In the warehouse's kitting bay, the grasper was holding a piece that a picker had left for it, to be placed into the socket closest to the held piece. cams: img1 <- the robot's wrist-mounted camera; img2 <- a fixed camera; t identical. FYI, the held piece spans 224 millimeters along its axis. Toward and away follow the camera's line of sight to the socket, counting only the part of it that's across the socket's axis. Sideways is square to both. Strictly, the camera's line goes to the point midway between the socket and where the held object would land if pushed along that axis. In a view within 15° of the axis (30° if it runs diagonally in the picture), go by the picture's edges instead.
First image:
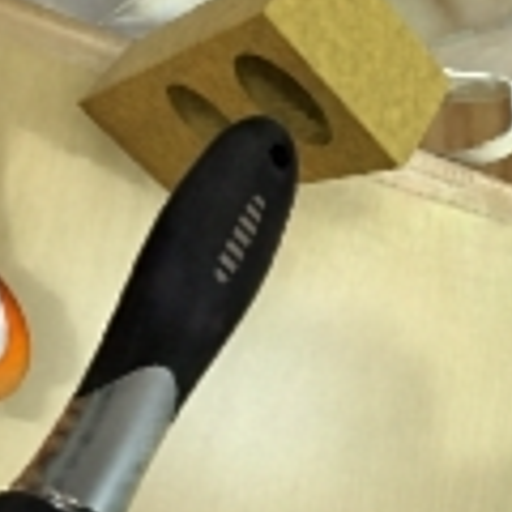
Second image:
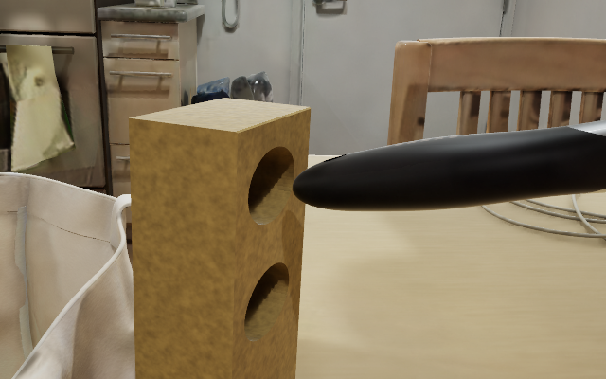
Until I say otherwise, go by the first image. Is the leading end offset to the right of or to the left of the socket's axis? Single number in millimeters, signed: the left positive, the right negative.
-3.0
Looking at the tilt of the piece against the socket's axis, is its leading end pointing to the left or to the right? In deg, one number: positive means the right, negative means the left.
-6
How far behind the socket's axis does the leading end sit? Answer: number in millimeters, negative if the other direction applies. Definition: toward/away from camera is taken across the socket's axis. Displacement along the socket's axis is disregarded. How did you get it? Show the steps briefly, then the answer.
The first image: leading end at [279, 126], socket at [282, 101]
The second image: leading end at [294, 187], socket at [273, 185]
Let g be the gap along the axis, d the offset away from the first image's camera, and s the offset to the right in the first image
s ≈ 3.0 mm
In the first image it looks 5.7 mm out along the axis: 0.86 g + 0.52 d = 5.7
In the second image it looks -0.2 mm across the axis (down is positive): 0.78 d - 0.63 s = -0.2
Solving: g = 5.3 mm, d = 2.2 mm
Final answer: 2.2
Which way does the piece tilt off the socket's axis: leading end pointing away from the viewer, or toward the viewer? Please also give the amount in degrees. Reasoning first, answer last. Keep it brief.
If it were straight, the piece would be seen about 60° from end-on
It's seen about 48° from end-on
Its rear end leans 60 - 48 = 12° toward the viewer, so its leading end points away from the viewer
Final answer: away, 12°
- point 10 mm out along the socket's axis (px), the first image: [262, 129]
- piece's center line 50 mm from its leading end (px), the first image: [199, 276]
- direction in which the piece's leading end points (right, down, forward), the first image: [0.34, -0.60, 0.72]
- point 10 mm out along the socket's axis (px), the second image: [304, 190]
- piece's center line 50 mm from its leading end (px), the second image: [463, 170]
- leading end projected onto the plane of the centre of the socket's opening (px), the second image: [277, 185]
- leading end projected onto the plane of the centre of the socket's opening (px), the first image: [289, 111]
